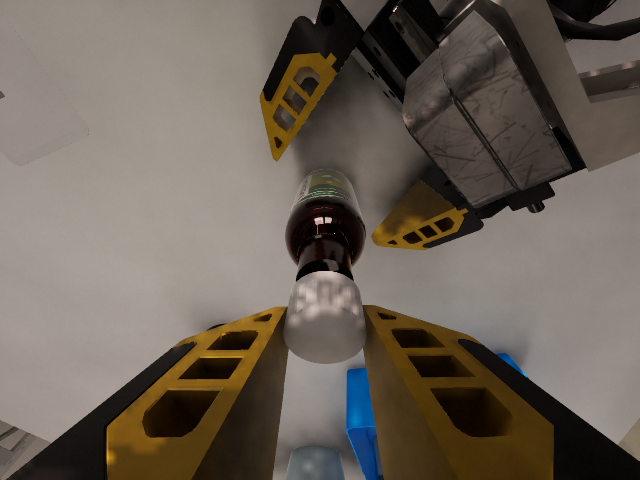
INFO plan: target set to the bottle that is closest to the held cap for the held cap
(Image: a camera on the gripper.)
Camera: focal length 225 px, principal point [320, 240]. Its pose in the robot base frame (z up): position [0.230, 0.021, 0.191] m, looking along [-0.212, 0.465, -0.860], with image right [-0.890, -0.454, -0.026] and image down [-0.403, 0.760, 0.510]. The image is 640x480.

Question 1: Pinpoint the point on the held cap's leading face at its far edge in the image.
[324, 323]

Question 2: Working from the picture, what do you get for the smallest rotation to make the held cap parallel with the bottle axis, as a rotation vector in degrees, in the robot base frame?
[-2, -1, 0]

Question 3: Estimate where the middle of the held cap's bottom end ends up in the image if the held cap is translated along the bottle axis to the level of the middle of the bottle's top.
[325, 287]

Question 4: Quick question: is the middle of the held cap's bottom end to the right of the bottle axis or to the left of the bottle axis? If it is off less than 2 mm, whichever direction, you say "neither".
neither

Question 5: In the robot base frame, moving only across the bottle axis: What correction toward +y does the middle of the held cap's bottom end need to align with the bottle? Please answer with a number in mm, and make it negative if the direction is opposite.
-2.2

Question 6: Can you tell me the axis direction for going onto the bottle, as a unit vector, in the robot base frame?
[0.00, 0.00, -1.00]

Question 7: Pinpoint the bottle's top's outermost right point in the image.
[353, 283]

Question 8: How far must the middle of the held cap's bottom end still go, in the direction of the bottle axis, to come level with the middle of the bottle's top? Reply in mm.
7.2 mm

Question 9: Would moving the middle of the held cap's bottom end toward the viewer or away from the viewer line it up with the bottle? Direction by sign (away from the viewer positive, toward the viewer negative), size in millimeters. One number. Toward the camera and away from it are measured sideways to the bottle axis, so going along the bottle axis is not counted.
-2.7

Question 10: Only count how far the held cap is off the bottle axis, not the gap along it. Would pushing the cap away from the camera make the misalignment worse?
Yes

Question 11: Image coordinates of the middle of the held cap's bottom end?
[325, 299]

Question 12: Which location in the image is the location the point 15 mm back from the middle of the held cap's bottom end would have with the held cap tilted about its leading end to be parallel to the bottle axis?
[325, 329]

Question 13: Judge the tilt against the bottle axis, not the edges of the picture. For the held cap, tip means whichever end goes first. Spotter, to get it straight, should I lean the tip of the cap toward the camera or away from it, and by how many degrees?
Toward the camera, 2°

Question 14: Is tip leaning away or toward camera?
away

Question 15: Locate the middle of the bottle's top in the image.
[324, 282]

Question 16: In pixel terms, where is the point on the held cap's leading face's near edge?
[325, 270]
